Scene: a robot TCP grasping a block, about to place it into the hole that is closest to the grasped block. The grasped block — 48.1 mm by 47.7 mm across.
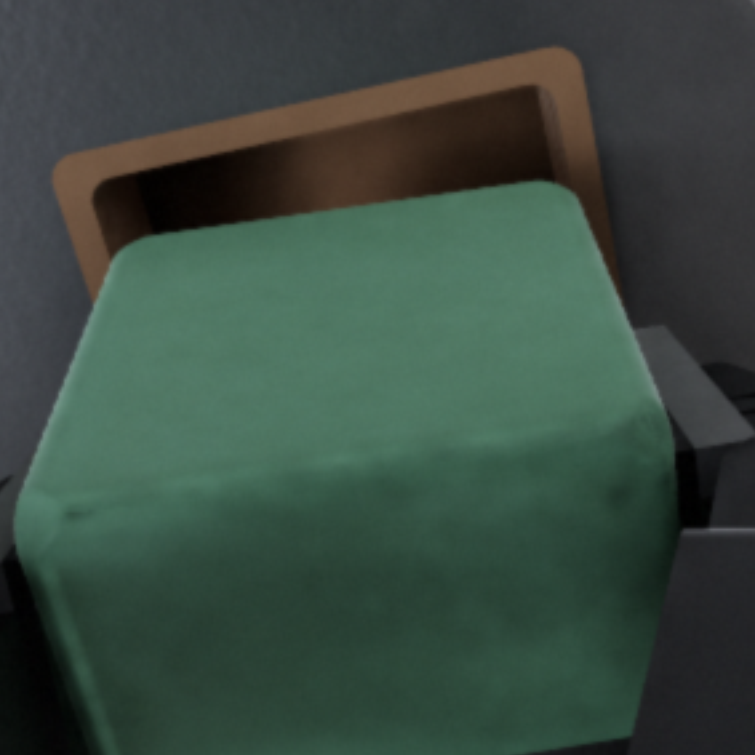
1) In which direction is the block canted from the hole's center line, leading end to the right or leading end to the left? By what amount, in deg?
left, 1°

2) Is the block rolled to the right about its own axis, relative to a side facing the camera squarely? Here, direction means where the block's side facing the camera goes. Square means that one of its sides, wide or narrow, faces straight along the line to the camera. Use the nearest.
no

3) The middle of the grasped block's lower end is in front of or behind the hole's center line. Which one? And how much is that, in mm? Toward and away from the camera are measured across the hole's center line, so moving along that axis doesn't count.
behind, 3.3 mm

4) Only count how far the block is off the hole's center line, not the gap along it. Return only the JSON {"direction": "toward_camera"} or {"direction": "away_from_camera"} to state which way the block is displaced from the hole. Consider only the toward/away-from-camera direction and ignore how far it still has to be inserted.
{"direction": "away_from_camera"}

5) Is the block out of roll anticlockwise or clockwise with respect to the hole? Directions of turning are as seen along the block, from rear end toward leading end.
clockwise

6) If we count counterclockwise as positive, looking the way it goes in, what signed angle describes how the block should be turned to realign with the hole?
5°

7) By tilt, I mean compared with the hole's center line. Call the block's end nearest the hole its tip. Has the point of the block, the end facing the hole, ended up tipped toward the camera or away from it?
Toward the camera

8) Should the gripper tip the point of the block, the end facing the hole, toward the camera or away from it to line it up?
Away from it
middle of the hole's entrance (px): (373, 347)
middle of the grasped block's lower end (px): (377, 396)
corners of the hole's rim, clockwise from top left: (85, 183), (551, 79), (629, 493), (217, 583)
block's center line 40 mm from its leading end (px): (386, 649)
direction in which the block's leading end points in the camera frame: [-0.08, -0.45, 0.89]
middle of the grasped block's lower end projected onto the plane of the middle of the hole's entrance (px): (377, 374)
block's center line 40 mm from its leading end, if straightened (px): (377, 603)
